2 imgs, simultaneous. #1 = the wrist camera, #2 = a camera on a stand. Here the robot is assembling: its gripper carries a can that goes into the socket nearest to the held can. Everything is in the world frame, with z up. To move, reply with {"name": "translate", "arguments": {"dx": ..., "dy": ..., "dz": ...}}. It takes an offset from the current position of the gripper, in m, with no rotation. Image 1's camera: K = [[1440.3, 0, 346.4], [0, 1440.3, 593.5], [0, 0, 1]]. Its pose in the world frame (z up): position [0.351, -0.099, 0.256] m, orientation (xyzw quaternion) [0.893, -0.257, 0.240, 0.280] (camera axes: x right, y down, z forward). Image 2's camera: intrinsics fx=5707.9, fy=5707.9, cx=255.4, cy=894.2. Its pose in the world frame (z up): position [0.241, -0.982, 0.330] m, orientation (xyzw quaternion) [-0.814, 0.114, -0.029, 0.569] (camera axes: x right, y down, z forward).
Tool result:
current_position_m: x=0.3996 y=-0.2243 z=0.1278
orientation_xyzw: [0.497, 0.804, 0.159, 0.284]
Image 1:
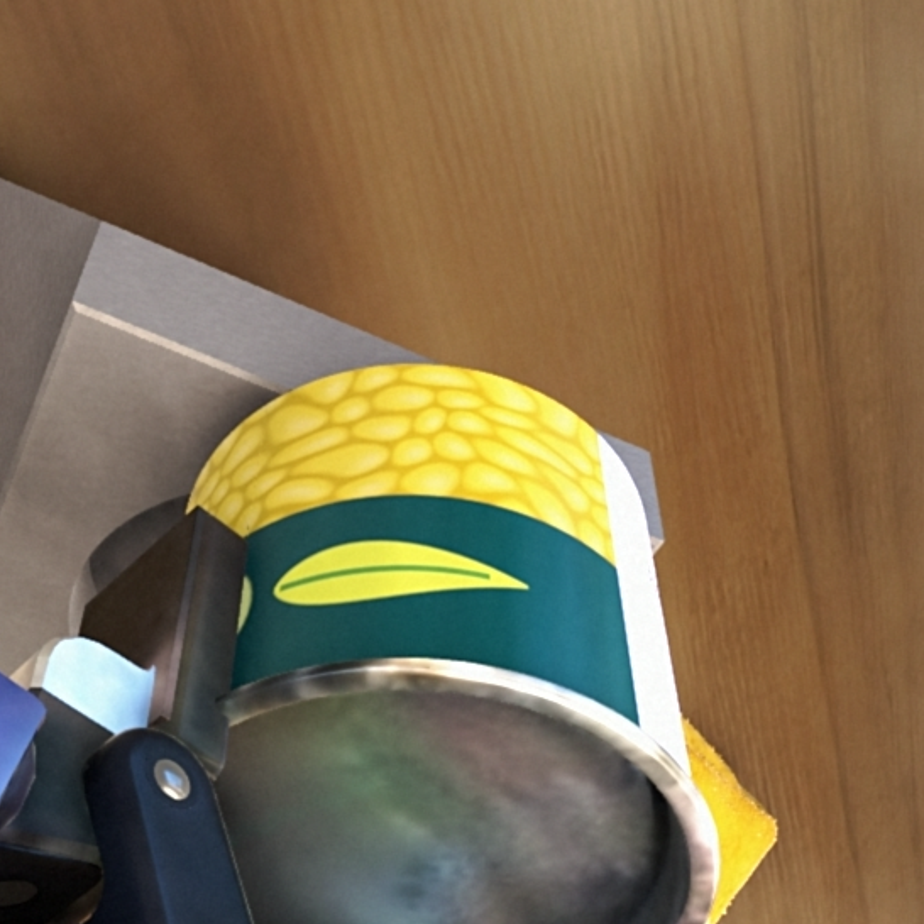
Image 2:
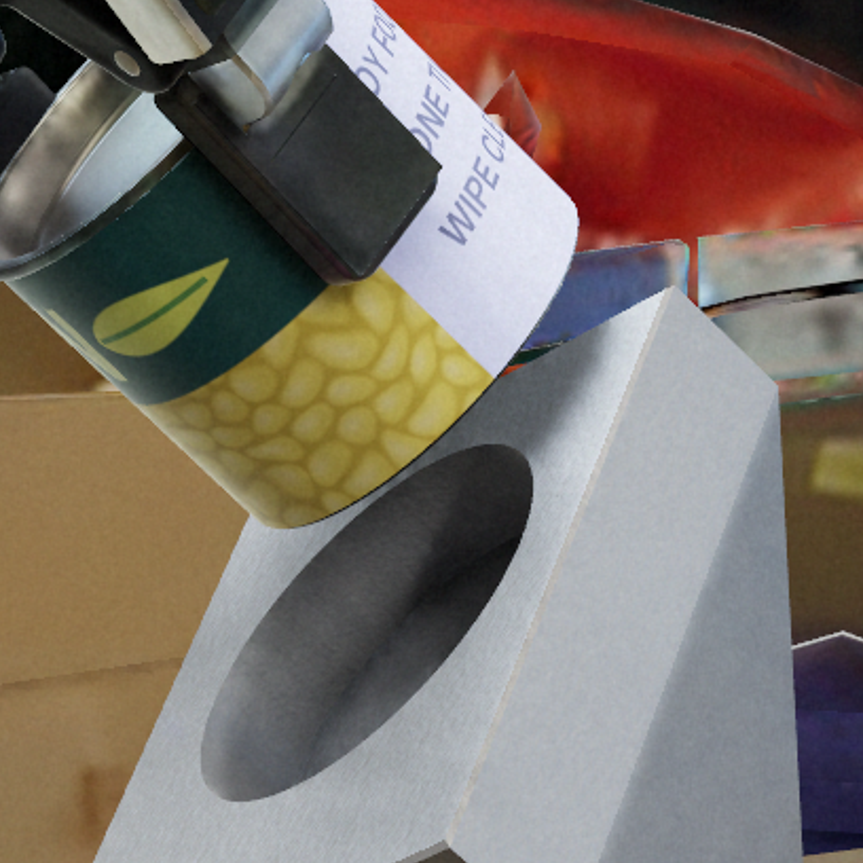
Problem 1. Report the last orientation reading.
[0.497, 0.804, 0.159, 0.284]

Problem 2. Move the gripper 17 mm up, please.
{"name": "translate", "arguments": {"dx": 0.0000, "dy": 0.0000, "dz": 0.0170}}

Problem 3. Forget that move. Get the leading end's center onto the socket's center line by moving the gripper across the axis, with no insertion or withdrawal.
{"name": "translate", "arguments": {"dx": -0.0234, "dy": -0.0216, "dz": -0.0200}}
